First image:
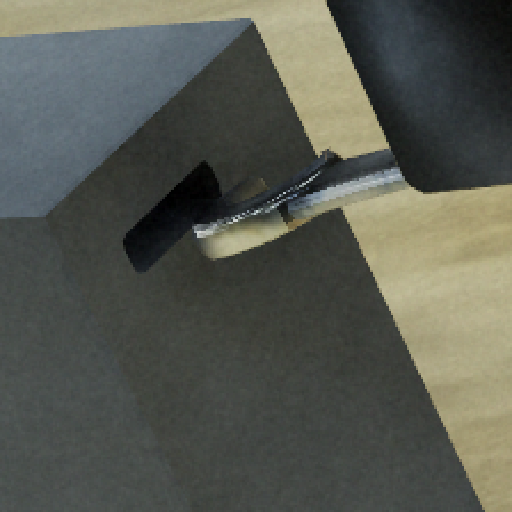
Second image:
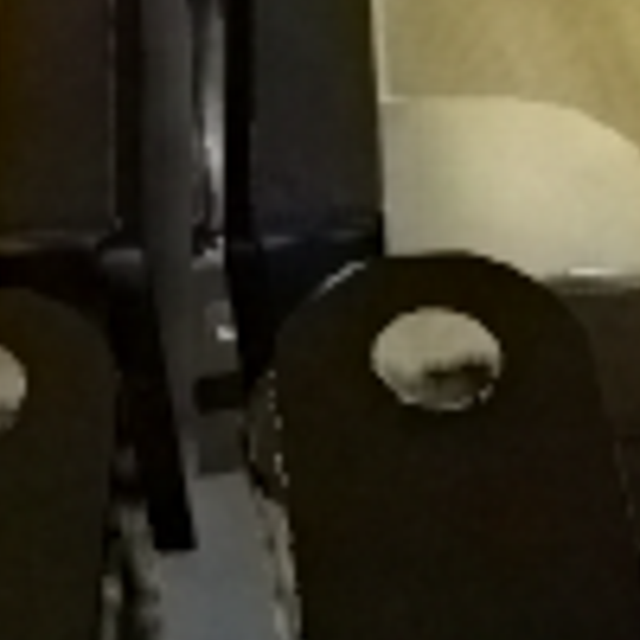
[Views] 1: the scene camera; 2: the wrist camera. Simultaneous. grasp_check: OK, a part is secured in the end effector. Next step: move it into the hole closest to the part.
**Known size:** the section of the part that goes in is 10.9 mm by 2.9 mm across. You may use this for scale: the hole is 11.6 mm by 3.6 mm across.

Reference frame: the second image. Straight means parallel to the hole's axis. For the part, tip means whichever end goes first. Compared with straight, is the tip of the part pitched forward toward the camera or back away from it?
The tip is pitched back away from the camera.
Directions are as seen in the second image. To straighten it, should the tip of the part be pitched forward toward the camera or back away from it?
The tip should be pitched forward toward the camera.
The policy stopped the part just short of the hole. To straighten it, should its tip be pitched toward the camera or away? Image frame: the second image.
Its tip should be pitched toward the camera.
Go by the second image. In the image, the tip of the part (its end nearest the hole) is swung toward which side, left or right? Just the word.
left
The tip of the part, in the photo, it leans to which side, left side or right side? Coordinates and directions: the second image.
left
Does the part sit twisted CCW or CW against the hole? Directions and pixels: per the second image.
It sits twisted 3° CW.
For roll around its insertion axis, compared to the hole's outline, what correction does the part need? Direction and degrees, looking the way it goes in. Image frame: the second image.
Counterclockwise 3°
